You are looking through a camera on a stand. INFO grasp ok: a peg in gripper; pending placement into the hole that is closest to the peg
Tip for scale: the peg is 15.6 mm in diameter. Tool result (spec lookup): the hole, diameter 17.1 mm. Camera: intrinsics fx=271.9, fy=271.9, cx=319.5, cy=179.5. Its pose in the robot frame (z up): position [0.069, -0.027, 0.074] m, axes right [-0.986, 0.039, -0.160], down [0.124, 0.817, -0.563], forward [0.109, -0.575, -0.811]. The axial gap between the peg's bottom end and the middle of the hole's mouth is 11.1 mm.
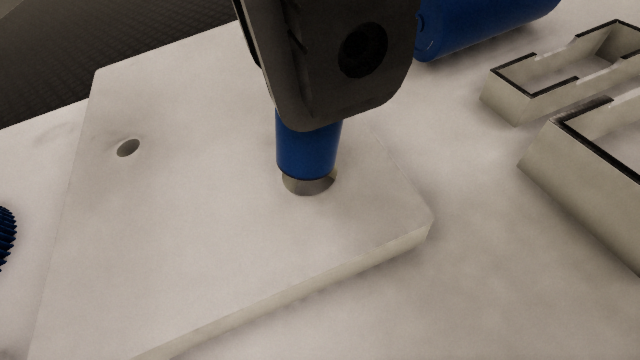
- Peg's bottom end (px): (305, 160)
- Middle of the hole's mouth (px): (309, 171)
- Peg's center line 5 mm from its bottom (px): (306, 146)
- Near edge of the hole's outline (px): (316, 194)
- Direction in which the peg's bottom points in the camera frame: [-0.10, 0.69, 0.72]
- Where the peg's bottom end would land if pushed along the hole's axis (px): (313, 183)
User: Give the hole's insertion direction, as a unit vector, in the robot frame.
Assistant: [0.00, 0.00, -1.00]
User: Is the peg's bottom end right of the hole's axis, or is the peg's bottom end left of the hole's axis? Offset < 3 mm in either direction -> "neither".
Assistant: neither
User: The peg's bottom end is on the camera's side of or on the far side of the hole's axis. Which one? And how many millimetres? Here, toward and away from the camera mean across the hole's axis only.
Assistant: Camera's side, 4.7 mm
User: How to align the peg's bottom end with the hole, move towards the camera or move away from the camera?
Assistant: Away
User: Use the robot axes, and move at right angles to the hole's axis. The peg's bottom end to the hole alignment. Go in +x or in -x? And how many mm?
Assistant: +x, 1.1 mm
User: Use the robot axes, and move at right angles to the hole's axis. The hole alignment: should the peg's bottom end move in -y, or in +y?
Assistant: -y
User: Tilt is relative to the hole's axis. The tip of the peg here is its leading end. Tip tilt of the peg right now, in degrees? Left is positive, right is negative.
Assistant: +17°
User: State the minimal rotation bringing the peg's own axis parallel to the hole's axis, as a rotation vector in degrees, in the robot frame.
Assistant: [-8, 15, 0]
